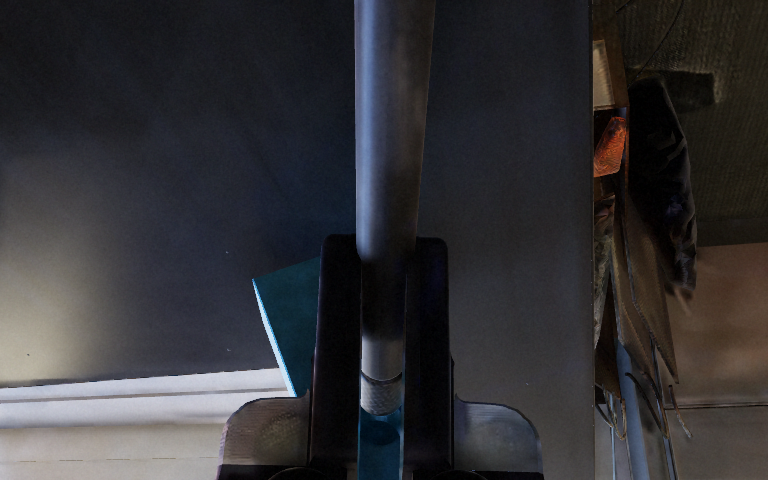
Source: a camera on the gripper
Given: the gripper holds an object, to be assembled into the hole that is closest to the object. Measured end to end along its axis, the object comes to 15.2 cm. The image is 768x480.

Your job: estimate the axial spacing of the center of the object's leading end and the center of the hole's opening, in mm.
5.9 mm
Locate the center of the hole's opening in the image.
(378, 422)
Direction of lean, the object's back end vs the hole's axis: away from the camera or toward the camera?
away
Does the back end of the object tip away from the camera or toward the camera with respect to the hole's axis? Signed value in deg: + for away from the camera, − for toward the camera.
8
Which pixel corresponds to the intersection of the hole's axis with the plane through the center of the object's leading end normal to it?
(379, 412)
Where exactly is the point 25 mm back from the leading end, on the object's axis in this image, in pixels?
(382, 333)
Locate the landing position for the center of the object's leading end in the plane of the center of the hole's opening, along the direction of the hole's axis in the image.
(379, 407)
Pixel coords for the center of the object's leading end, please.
(380, 398)
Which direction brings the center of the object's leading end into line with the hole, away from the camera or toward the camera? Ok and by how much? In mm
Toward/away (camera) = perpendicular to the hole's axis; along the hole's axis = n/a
toward, 3.1 mm
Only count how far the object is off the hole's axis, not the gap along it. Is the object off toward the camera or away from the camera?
away from the camera
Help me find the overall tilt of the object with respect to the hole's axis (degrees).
8°
